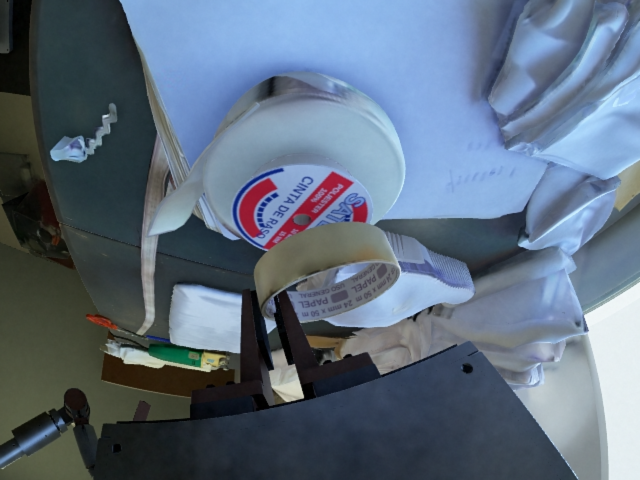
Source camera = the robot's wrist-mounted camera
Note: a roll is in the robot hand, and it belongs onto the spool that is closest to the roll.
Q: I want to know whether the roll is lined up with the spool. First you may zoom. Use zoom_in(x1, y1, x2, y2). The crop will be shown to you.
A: zoom_in(200, 70, 480, 350)
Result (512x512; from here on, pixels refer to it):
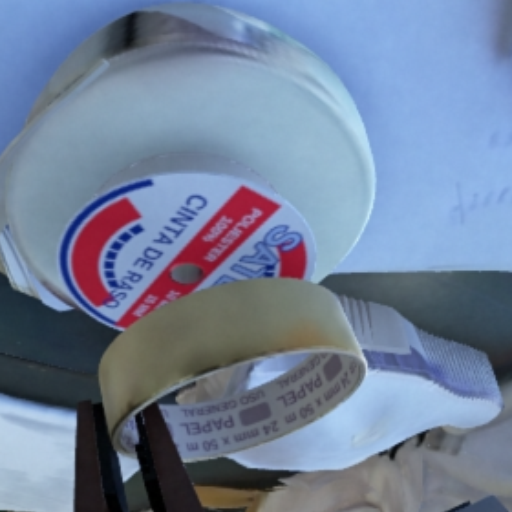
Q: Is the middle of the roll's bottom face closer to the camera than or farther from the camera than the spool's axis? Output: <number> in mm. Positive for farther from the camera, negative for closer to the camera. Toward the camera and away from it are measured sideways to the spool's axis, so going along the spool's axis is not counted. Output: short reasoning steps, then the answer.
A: Leading end at (223, 354), spool at (187, 274)
Gap along the axis ≈ 18.0 mm
Pushed straight on, it lands at (220, 307)
Its miss has a component of 34.6 px farther from the camera
Scale that way ≈ 1.84 px/mm
Offset = 34.6 / 1.84 = 18.8 mm
Final answer: 18.8
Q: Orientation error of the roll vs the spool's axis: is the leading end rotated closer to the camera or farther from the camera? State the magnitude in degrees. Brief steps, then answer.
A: Leading end at (223, 354)
20 mm back along its center line: (241, 411)
If it were straight, that would be at (227, 412)
The difference has a component of 1.1 px farther from the camera
At about 1.28 px/mm, that's 1.1 / 1.28 = 0.9 mm
Its back end leans asin(0.9 / 20) = 3° that way, so its leading end points closer to the camera
Final answer: 3° closer
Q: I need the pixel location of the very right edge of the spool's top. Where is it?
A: (318, 268)
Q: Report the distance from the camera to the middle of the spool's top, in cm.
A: 15.6 cm
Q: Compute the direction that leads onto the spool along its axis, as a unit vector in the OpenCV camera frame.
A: [-0.06, -0.83, 0.56]
